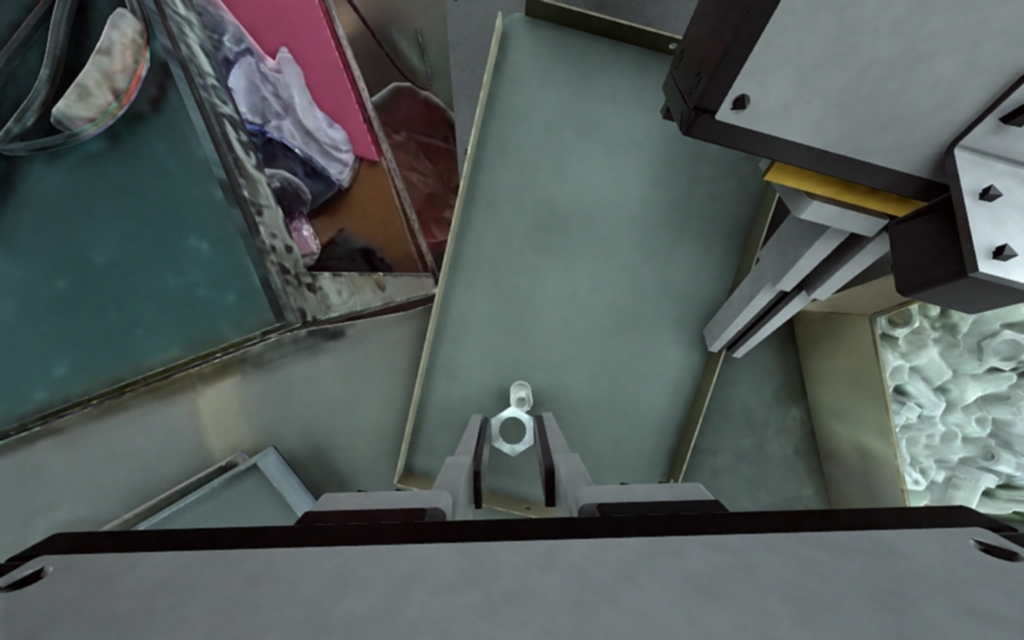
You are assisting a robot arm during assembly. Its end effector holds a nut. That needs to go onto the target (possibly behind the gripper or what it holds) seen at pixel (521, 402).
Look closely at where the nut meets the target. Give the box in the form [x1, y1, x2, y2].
[460, 370, 570, 480]
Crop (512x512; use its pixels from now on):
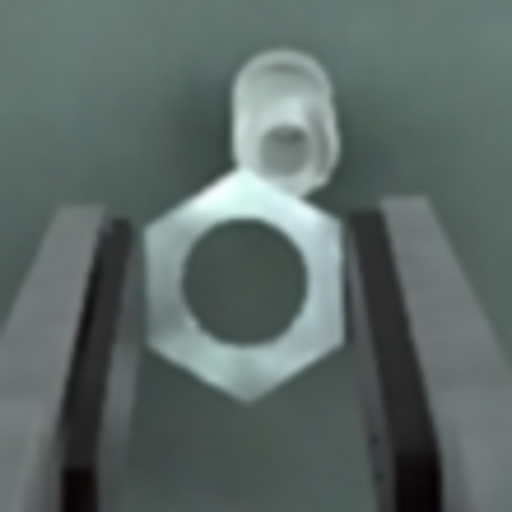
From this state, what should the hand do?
Tilt the nut's rear end 19° away from the camera, pivoting on its leading end. Move the nut 5 mm right and 2 mm towards the camera. Then slide it straight on.
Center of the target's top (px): (286, 150)
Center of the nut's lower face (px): (244, 280)
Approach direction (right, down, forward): [0.00, -0.13, 0.99]
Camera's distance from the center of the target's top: 18.5 cm
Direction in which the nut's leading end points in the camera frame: [0.02, 0.21, 0.98]
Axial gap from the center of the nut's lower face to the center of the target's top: 28 mm
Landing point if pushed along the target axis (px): (244, 168)
